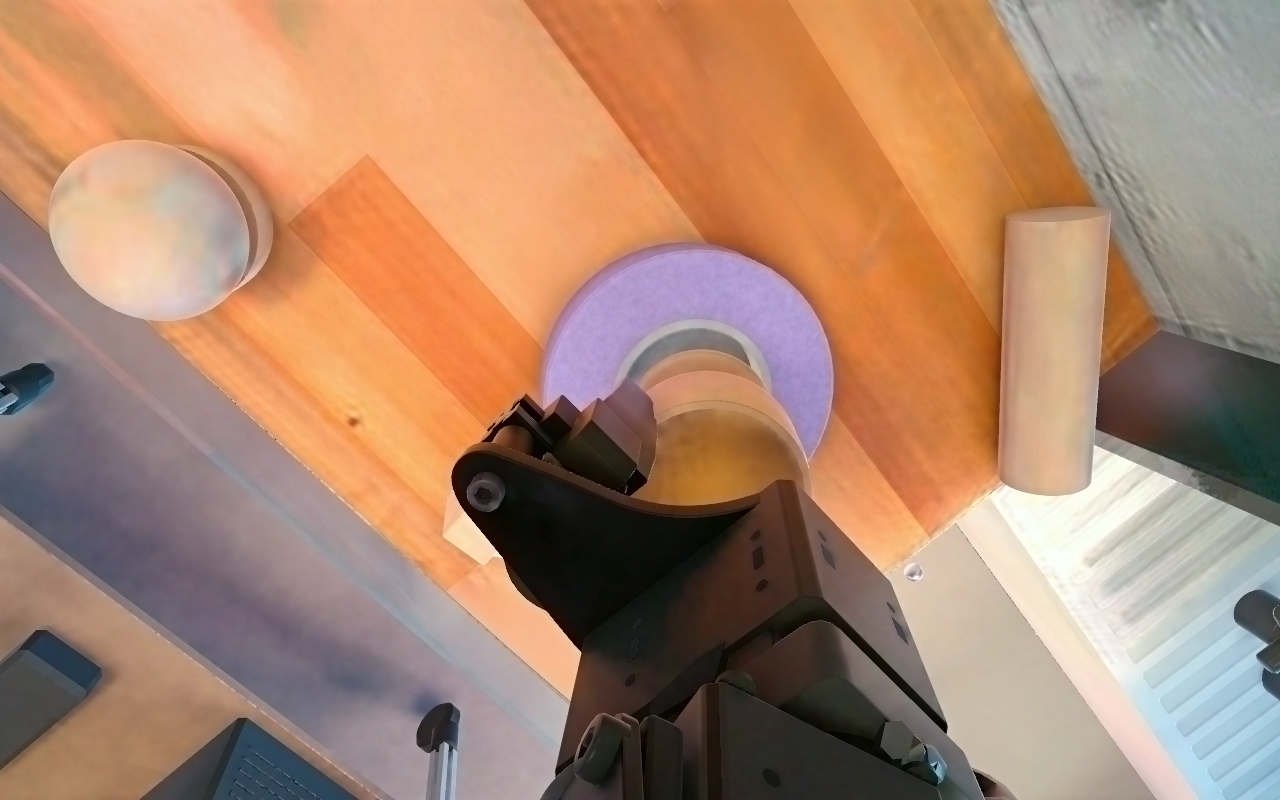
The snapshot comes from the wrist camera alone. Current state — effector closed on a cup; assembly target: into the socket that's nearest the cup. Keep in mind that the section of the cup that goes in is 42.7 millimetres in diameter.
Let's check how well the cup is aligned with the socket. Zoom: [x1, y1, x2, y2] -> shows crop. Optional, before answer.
[580, 240, 900, 560]
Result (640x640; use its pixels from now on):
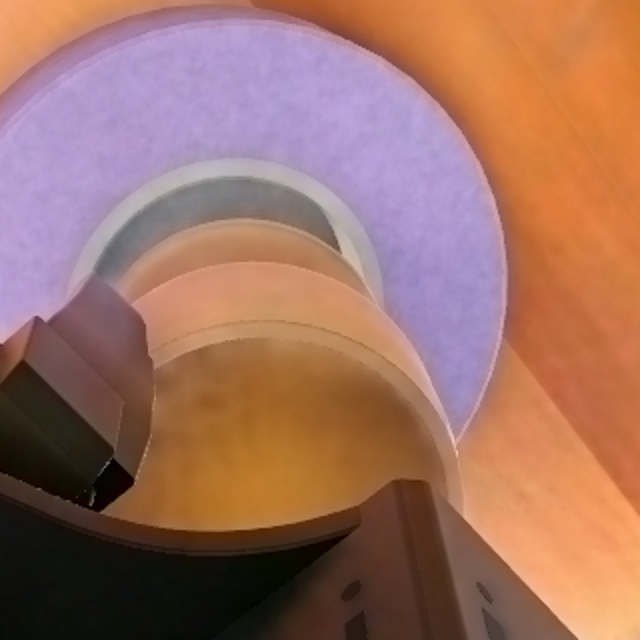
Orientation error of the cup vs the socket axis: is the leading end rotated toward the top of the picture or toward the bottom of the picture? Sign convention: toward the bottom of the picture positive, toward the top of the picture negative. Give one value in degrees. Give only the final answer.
1
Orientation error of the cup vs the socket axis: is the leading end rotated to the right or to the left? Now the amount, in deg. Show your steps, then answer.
Leading end at x=240, y=360
50 mm back along its center line: x=257, y=496
If it were straight, that would be at x=343, y=502
The difference has a component of 83.4 px to the left
At about 8.33 px/mm, that's 83.4 / 8.33 = 10.0 mm
Its rear end leans asin(10.0 / 50) = 12° that way, so its leading end points to the right
Final answer: 12 deg right
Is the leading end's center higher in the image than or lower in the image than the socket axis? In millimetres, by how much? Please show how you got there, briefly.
Leading end at x=240, y=360, socket at x=225, y=319
Gap along the axis ≈ 10.6 mm
Pushed straight in, it lands at x=224, y=337
Its miss has a component of 18.0 px toward the bottom of the picture
Scale that way ≈ 6.25 px/mm
Offset = 18.0 / 6.25 = 2.9 mm
Final answer: 2.9 mm lower
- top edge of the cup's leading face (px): x=244, y=217
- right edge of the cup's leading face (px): x=387, y=361
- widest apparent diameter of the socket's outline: 294 px
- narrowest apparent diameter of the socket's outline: 270 px
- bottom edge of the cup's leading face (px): x=237, y=496
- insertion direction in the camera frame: [-0.17, -0.31, 0.94]
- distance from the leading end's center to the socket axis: 2.9 mm
